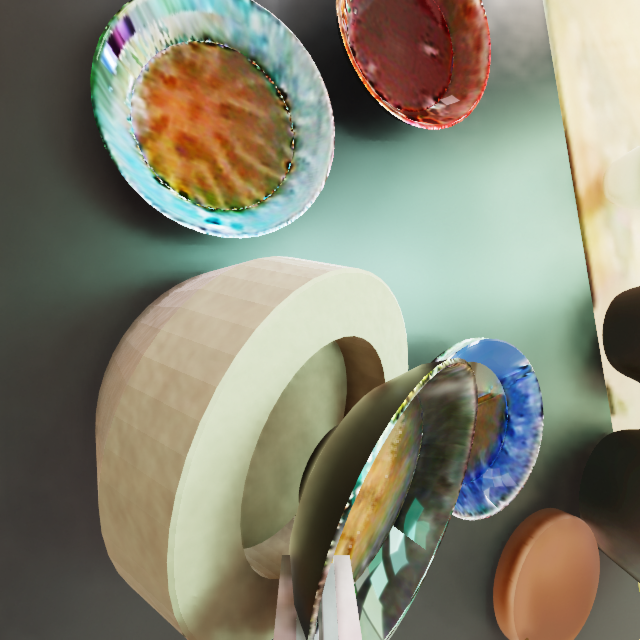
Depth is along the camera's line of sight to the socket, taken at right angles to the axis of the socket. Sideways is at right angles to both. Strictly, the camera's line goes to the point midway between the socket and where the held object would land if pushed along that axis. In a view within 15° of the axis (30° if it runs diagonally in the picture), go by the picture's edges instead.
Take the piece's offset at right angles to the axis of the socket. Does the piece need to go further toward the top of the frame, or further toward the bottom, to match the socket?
Further toward the top
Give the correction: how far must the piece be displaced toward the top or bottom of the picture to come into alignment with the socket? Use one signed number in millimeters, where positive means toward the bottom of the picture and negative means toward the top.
-3.6 mm
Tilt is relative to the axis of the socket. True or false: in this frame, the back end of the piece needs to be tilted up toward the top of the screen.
True
